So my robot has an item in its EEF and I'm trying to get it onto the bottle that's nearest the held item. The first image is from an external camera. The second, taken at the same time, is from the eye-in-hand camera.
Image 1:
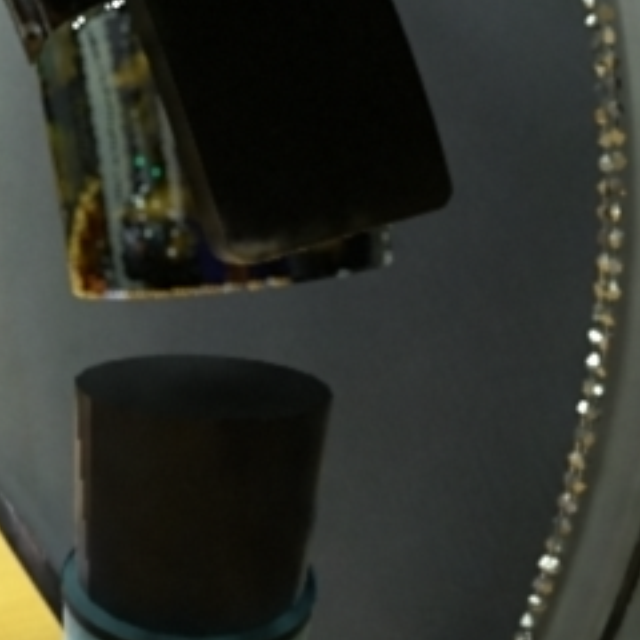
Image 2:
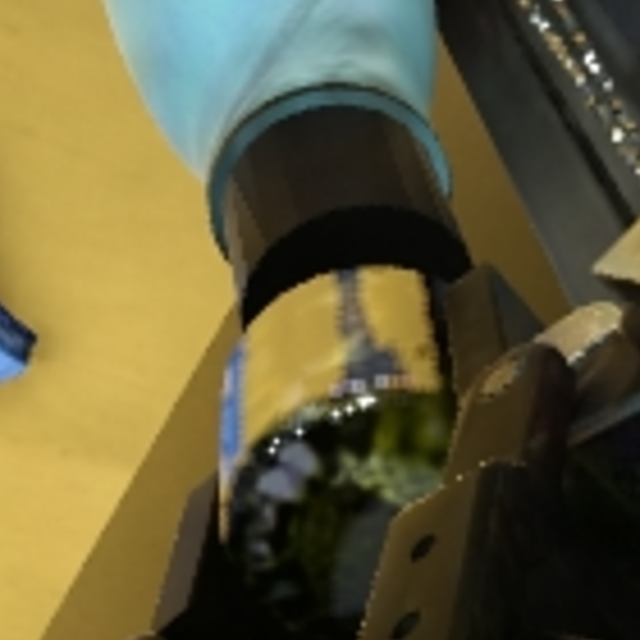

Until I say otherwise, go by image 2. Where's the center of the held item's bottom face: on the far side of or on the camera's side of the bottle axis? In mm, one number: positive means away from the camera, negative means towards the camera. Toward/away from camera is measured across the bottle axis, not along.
3.8

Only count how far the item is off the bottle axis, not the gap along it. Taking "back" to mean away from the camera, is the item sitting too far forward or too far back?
too far back

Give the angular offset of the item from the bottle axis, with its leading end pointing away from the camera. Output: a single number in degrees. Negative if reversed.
7

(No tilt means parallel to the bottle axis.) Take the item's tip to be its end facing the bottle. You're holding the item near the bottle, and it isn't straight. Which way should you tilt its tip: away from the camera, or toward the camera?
toward

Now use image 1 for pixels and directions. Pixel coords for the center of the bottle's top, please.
[203, 379]

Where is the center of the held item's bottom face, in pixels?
[233, 272]

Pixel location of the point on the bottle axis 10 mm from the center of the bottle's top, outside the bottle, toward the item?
[206, 302]

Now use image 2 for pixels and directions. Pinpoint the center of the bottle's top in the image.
[361, 309]

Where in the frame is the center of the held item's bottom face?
[370, 397]

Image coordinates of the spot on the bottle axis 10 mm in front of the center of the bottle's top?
[373, 352]

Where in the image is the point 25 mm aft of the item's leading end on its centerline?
[385, 510]

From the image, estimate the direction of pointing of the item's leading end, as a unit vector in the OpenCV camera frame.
[-0.07, -0.54, 0.84]

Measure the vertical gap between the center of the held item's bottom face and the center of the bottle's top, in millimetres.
14.1 mm

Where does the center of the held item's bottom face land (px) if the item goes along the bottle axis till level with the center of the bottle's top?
[353, 334]

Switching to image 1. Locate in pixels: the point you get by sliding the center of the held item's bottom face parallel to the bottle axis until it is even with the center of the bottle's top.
[229, 385]

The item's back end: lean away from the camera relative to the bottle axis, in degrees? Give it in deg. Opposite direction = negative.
-3

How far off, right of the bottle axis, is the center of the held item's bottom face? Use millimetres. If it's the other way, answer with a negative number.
3.3
